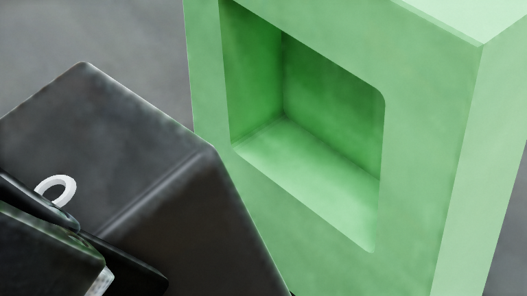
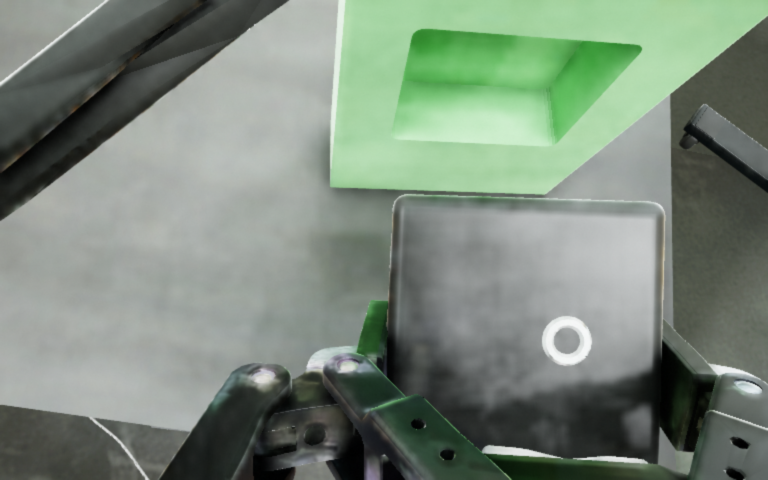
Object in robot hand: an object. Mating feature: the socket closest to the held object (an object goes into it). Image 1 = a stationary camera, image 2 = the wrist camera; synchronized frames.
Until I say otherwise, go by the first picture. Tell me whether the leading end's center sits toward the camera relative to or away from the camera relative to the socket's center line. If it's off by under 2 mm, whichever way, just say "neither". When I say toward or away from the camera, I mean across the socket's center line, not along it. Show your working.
The first picture: leading end at [190, 178], socket at [296, 125]
The second picture: leading end at [510, 210], socket at [498, 99]
Let g be the gap along the axis, d the offset away from the first picture's camera, and s the offset downward in the first picture
s ≈ -4.7 mm
In the first picture it looks 37.0 mm out along the axis: 0.85 g + 0.53 d = 37.0
In the second picture it looks 1.1 mm across the axis (right is positive): -0.86 d + 0.51 s = 1.1
Solving: g = 46.1 mm, d = -4.1 mm
Answer: Toward

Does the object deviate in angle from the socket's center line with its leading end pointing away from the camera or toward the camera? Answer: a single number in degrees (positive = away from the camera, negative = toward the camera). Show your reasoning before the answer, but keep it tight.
If it were straight, the object would be seen about 66° from end-on
It's seen about 77° from end-on
Its tail end leans 77 - 66 = 11° away from the camera, so its leading end points toward the camera
Answer: -11

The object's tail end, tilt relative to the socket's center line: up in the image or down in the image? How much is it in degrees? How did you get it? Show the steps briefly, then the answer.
Leading end at [190, 178]
20 mm back along its center line: [141, 219]
If it were straight, that would be at [139, 212]
The difference has a component of 7.3 px down in the image
At about 3.28 px/mm, that's 7.3 / 3.28 = 2.2 mm
Its tail end leans asin(2.2 / 20) = 6° that way, so its leading end points up in the image
Answer: Down, 6°

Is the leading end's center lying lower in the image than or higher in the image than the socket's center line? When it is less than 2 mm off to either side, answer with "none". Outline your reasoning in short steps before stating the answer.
Leading end at [190, 178], socket at [296, 125]
Gap along the axis ≈ 46.1 mm
Pushed straight in, it lands at [294, 111]
Its miss has a component of 13.7 px up in the image
Scale that way ≈ 2.92 px/mm
Offset = 13.7 / 2.92 = 4.7 mm
Answer: Higher

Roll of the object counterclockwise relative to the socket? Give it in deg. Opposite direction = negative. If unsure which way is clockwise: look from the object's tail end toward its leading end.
11

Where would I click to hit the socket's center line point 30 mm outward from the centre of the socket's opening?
[232, 169]

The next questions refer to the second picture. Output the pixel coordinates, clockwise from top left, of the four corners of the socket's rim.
[415, 27], [655, 46], [552, 146], [383, 138]

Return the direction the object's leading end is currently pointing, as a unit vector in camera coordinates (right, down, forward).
[0.04, -1.00, 0.05]

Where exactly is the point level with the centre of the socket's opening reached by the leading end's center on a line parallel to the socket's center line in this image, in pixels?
[500, 90]

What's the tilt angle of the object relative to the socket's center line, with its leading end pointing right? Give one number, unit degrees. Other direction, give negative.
6

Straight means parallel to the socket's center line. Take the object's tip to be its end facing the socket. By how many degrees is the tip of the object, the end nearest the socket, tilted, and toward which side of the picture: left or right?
6° to the right

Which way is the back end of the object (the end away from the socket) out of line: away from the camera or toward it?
Away from the camera
